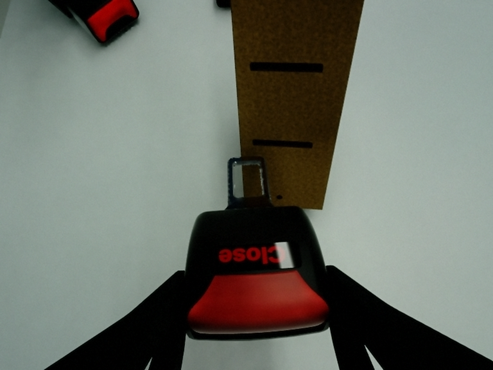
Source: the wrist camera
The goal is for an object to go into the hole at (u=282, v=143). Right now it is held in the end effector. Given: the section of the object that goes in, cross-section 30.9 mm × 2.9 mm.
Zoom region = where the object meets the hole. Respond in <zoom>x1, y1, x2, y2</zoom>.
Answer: <zoom>150, 60, 440, 350</zoom>
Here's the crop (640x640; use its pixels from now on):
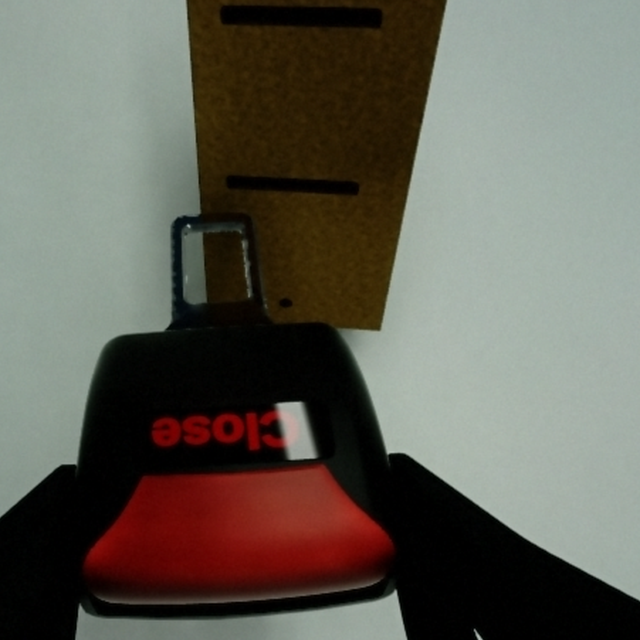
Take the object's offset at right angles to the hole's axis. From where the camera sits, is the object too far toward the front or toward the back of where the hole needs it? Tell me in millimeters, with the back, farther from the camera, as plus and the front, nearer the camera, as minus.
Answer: +5 mm
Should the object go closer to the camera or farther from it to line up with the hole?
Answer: Closer
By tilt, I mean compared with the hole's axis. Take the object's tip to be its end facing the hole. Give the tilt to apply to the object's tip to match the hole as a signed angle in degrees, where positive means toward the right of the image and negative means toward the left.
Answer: +11°
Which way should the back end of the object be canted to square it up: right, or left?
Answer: It should be canted left.
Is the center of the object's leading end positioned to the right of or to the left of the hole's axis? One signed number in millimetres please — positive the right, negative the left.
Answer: -18
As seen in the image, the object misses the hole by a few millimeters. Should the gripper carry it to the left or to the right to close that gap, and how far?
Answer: To the right, 18 mm
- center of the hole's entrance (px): [291, 185]
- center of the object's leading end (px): [211, 215]
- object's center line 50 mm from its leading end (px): [225, 393]
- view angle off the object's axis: 42°
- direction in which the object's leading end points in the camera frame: [-0.05, -0.73, 0.68]
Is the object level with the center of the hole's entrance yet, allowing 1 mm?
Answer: no
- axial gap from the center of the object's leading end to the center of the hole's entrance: 10 mm
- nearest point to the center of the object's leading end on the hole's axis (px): [289, 211]
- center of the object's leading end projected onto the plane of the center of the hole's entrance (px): [217, 190]
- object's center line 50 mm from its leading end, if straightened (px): [174, 386]
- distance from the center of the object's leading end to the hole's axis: 18 mm
